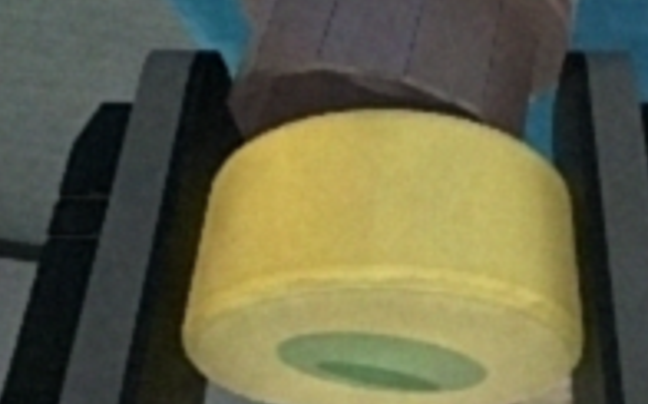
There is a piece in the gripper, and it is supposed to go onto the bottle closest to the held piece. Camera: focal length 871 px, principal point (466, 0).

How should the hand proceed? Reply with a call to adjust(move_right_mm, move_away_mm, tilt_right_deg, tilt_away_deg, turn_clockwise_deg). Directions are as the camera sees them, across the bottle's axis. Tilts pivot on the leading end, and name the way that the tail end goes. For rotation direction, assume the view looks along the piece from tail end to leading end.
adjust(-3.8, -2.9, -9, 8, 0)
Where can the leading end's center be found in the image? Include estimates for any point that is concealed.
(393, 202)
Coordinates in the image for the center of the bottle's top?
(374, 141)
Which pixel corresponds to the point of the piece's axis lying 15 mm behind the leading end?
(386, 335)
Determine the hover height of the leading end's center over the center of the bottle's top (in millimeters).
5.4 mm
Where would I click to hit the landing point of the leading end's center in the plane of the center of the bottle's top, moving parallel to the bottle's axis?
(403, 159)
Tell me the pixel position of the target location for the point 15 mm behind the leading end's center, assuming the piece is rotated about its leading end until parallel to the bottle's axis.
(362, 337)
